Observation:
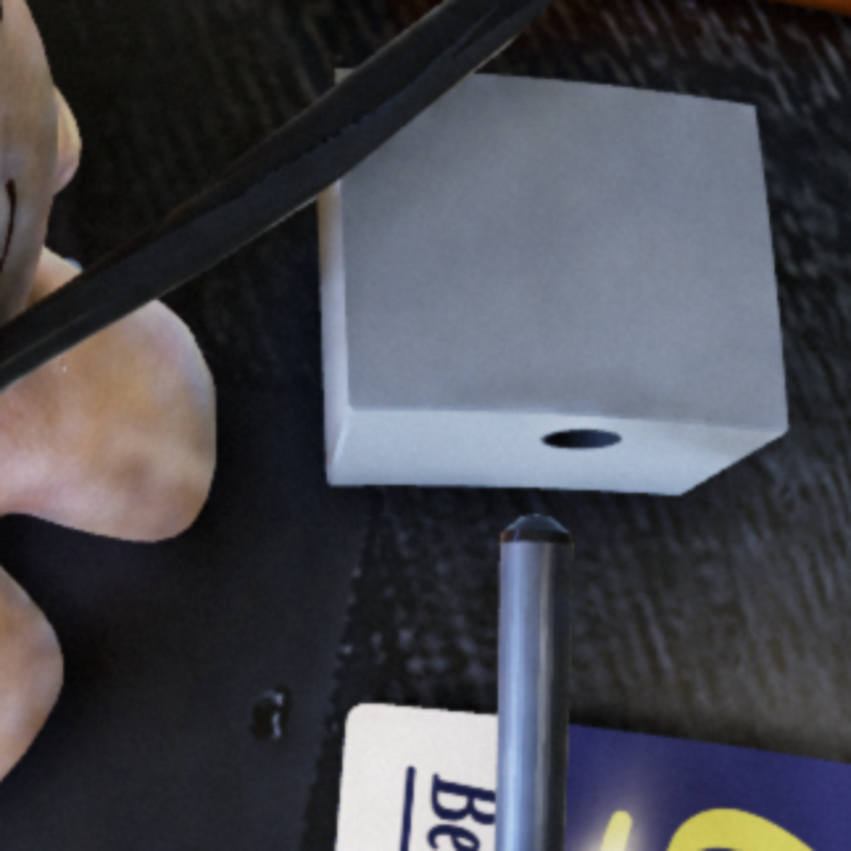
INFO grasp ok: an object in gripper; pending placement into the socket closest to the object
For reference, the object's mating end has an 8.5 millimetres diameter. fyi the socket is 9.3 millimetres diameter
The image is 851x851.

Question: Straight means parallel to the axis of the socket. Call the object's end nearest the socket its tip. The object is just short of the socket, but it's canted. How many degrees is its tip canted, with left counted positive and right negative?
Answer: -2.8°
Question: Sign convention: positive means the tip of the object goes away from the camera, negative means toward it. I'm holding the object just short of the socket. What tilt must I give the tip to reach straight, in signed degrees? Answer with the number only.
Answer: 3.9
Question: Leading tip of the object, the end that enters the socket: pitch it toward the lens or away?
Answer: Away
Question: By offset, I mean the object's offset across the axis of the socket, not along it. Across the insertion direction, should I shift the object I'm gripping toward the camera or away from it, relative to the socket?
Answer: I should shift it away from the camera.
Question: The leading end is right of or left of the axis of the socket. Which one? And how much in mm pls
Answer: 6 mm left
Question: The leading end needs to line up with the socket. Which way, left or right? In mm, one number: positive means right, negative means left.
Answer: 6
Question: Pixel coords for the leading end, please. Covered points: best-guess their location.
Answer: (536, 514)
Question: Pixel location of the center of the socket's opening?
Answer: (581, 439)
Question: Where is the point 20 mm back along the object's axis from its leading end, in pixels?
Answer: (534, 683)
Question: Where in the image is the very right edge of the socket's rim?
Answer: (617, 439)
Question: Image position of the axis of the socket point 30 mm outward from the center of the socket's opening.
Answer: (589, 665)
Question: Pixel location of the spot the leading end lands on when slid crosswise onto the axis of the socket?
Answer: (585, 537)
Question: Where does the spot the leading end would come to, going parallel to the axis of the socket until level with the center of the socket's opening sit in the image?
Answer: (531, 407)
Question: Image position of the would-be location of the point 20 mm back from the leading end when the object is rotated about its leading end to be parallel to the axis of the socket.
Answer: (542, 683)
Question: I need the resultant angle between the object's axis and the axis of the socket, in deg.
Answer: 4.8
